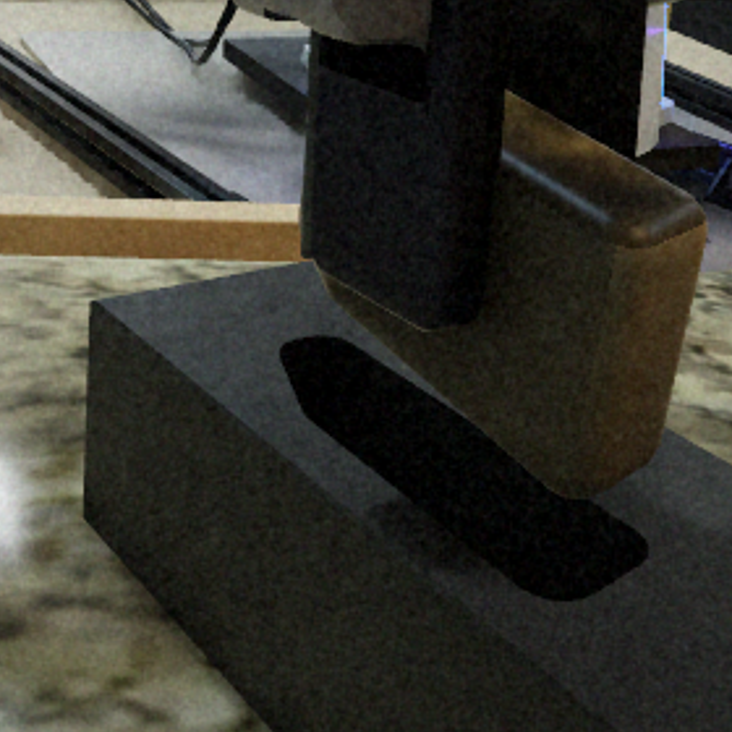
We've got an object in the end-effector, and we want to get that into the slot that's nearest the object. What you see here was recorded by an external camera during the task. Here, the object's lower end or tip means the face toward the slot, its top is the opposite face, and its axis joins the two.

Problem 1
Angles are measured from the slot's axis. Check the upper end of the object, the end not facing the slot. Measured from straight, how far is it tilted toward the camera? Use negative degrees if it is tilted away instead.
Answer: 6°

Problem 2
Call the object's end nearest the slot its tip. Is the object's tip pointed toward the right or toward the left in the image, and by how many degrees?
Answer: Toward the left, 4°
